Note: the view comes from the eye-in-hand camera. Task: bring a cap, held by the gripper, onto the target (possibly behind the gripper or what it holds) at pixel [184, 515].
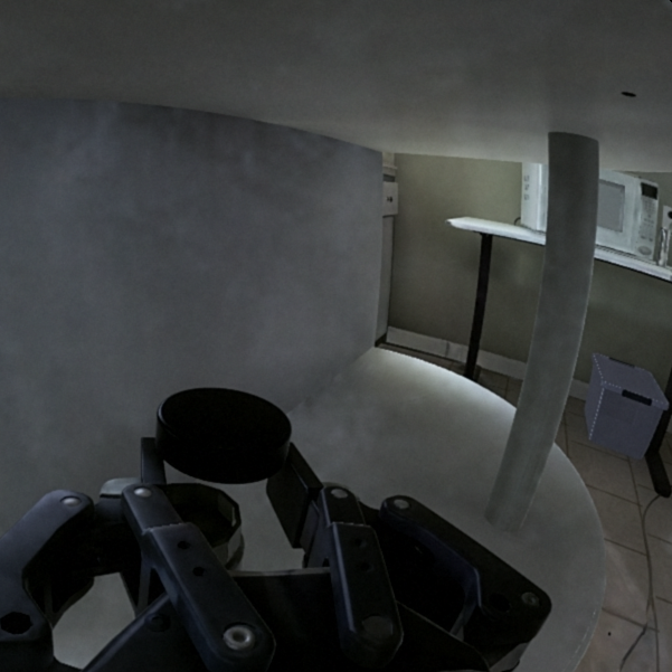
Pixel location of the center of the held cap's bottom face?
[221, 446]

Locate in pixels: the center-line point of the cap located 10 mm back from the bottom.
[224, 420]

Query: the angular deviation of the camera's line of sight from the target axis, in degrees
51

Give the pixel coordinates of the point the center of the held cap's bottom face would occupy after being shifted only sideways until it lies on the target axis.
[184, 466]

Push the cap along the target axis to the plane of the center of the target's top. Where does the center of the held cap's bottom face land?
[219, 493]

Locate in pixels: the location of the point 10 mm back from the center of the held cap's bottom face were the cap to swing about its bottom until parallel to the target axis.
[221, 419]

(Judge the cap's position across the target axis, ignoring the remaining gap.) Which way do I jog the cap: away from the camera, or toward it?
toward

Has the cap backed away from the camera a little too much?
Yes

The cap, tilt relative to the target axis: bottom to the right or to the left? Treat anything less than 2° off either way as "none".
left

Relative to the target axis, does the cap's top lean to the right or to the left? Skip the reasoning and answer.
right

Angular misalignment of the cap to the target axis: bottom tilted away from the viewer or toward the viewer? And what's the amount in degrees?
0°

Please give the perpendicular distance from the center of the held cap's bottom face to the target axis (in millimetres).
17.6
